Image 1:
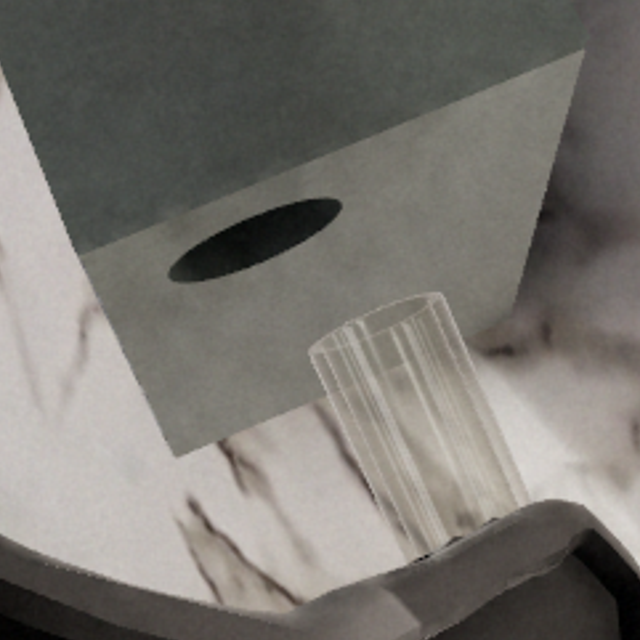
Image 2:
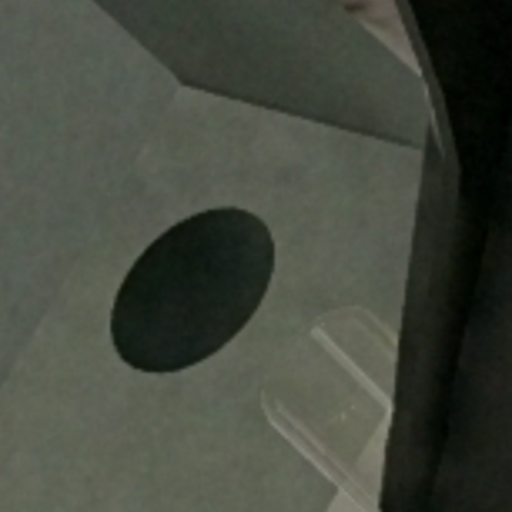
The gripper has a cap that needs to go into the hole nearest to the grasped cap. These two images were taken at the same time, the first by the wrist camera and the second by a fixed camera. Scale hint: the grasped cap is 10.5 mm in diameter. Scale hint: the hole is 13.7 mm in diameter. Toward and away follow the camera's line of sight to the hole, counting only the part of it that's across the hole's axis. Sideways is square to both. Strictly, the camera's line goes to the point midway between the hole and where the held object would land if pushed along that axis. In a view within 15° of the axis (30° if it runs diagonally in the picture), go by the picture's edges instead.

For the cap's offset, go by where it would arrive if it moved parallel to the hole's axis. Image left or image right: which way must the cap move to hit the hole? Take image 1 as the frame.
Image left
